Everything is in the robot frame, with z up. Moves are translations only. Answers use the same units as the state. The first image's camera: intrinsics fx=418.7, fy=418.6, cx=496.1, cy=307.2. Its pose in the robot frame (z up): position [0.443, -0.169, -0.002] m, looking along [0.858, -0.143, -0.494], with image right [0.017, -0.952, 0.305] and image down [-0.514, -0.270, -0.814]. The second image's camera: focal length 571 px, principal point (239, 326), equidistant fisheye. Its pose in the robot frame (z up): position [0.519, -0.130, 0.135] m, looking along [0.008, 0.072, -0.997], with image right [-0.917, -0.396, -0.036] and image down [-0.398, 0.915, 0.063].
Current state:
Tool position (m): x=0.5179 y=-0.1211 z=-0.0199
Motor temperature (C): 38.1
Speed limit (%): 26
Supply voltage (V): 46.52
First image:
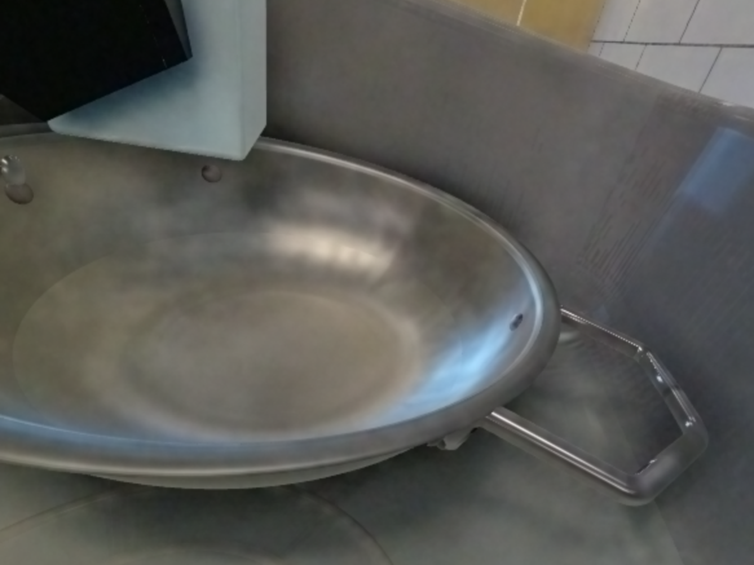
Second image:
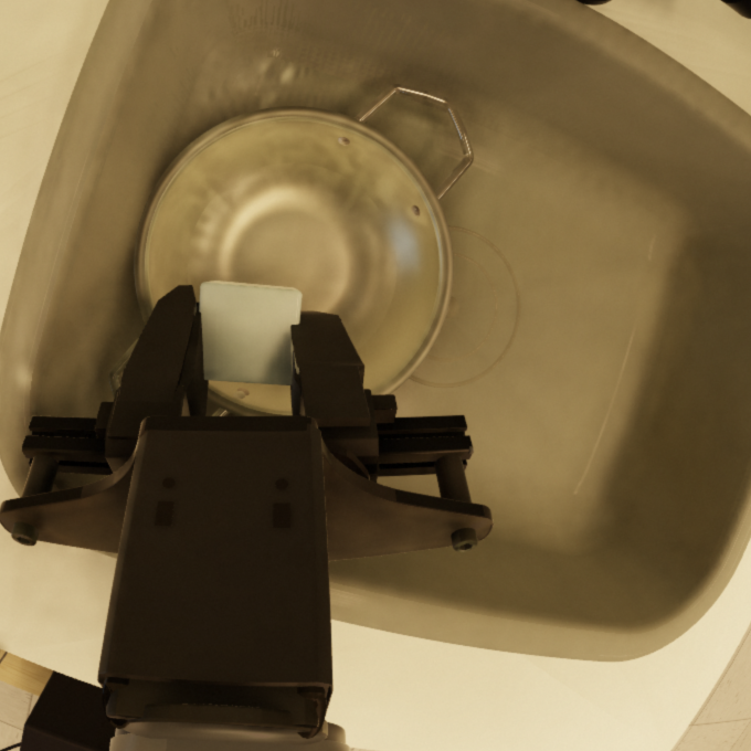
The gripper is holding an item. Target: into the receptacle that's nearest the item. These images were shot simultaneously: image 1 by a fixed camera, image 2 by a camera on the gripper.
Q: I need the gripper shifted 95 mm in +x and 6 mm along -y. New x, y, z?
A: x=0.6129 y=-0.1271 z=-0.0199
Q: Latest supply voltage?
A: 46.52 V
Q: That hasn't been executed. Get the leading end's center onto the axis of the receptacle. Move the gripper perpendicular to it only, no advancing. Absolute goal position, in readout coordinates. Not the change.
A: x=0.5131 y=-0.1425 z=-0.0199
